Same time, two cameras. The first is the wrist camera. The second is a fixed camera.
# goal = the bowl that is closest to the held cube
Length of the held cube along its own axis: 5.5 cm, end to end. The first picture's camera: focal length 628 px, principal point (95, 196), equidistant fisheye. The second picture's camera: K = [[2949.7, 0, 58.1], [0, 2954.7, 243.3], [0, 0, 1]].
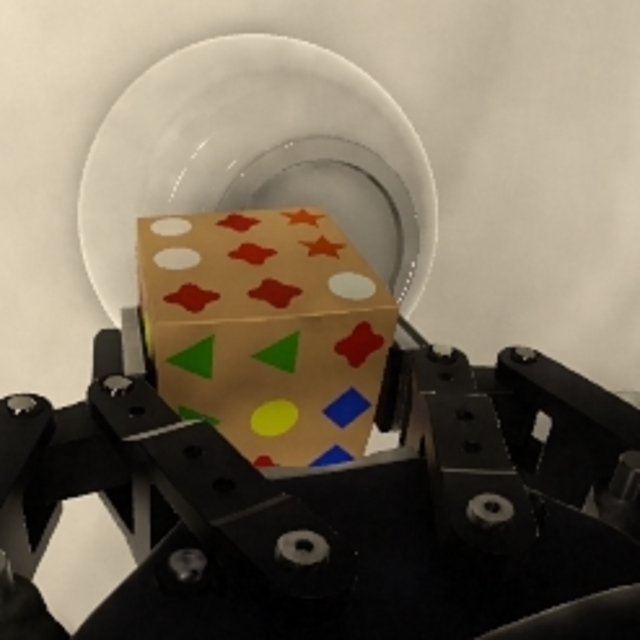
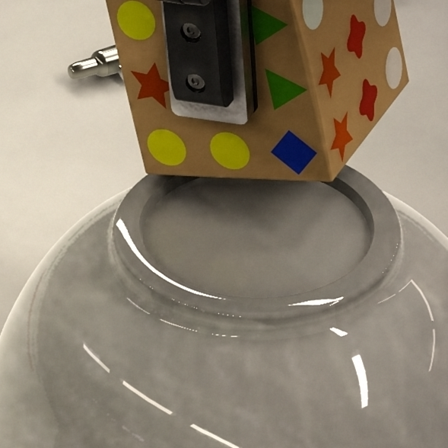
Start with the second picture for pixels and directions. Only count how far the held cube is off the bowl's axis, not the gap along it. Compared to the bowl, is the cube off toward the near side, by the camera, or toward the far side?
Toward the far side, 32.3 mm.
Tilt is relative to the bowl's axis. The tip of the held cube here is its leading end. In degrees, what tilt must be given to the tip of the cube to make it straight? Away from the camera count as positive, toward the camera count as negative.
+7.2°
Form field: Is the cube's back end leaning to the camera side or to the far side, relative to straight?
The back end leans 7.2° to the far side.
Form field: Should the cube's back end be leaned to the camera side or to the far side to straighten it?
The back end should be leaned 7.2° to the camera side.
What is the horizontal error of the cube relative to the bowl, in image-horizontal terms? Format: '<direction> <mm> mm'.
right 5.7 mm
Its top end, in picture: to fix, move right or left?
right
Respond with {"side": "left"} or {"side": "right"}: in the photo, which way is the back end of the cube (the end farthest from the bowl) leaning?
{"side": "left"}
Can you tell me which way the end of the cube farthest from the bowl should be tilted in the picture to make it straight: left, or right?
Right
